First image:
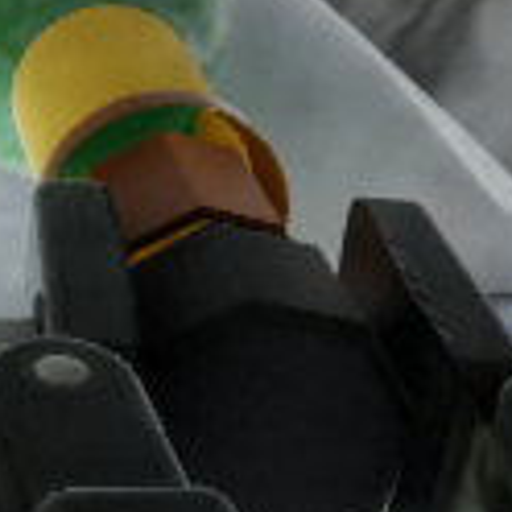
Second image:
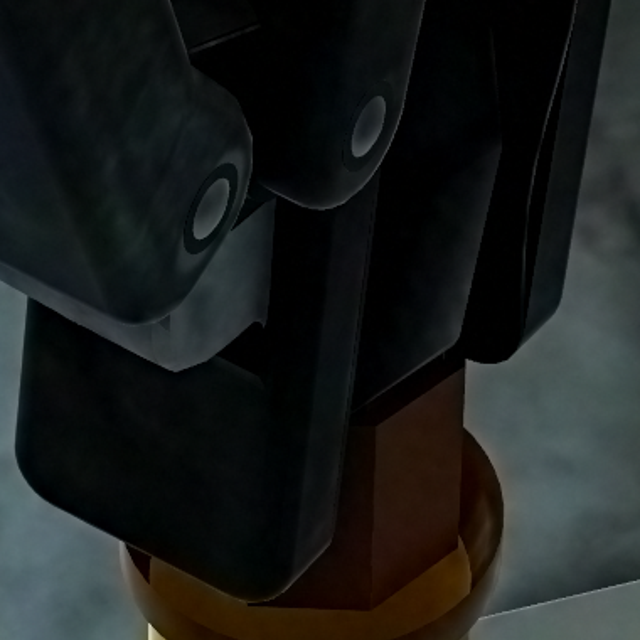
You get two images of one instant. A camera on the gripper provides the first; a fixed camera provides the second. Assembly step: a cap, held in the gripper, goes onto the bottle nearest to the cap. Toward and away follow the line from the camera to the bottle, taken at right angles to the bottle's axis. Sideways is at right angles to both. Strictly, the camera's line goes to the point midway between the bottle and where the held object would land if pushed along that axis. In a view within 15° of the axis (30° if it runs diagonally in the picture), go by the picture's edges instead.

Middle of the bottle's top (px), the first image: x=204, y=307
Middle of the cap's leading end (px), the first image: x=220, y=346
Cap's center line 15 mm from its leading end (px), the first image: x=250, y=416
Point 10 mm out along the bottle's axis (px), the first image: x=229, y=360
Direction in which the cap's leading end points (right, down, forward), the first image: [-0.01, -0.37, 0.93]
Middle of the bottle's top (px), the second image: x=315, y=317
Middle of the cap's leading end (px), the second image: x=267, y=288
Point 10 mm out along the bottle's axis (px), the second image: x=317, y=210
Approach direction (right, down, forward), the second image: [0.02, 0.74, 0.67]
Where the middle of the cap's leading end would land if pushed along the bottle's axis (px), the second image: x=267, y=312
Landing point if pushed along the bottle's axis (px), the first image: x=214, y=333
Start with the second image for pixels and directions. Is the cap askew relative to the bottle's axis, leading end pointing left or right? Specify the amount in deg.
7° left
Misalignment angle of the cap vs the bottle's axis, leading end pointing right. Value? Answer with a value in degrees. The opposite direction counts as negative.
-7
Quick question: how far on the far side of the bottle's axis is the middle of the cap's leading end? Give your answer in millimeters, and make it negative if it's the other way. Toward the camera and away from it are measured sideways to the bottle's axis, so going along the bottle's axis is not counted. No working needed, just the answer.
0
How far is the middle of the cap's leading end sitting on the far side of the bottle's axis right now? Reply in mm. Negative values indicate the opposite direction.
0
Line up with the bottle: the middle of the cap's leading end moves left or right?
Right
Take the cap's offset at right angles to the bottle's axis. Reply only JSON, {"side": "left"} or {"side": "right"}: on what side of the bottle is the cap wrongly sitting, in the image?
{"side": "left"}
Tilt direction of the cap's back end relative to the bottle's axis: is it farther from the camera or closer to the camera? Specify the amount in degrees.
1° farther
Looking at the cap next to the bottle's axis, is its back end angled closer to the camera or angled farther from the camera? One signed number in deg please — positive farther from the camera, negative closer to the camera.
1
